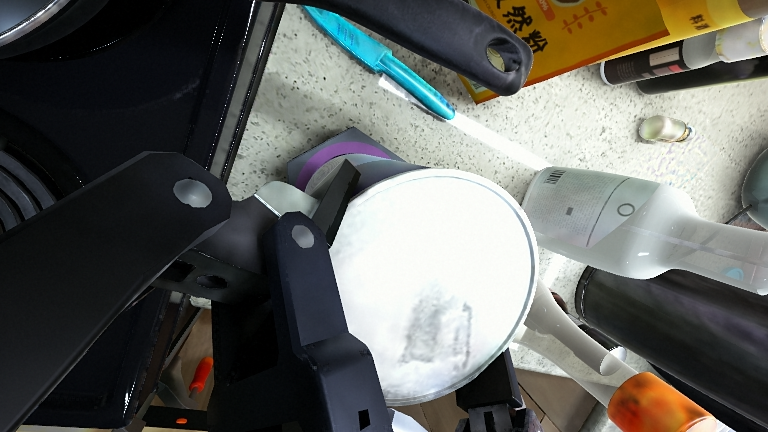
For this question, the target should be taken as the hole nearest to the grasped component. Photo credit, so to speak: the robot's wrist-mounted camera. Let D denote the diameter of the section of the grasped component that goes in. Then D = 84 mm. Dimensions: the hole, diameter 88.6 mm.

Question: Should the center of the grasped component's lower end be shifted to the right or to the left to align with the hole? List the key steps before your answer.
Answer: Leading end at (356, 207), hole at (352, 200)
Gap along the axis ≈ 48.2 mm
Pushed straight in, it lands at (348, 196)
Its miss has a component of 3.8 px to the left
Scale that way ≈ 1.03 px/mm
Offset = 3.8 / 1.03 = 3.7 mm
Answer: Right
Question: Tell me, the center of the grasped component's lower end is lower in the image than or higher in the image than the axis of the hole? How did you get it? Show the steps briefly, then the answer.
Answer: Leading end at (356, 207), hole at (352, 200)
Gap along the axis ≈ 48.2 mm
Pushed straight in, it lands at (348, 196)
Its miss has a component of 3.9 px toward the top of the picture
Scale that way ≈ 1.01 px/mm
Offset = 3.9 / 1.01 = 3.9 mm
Answer: Higher
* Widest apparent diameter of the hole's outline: 91 px
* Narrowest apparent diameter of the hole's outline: 88 px
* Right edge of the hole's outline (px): (396, 197)
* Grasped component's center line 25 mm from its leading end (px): (362, 214)
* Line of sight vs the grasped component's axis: 16°
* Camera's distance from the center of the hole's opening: 26.5 cm
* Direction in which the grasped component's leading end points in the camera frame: [-0.26, -0.25, 0.93]
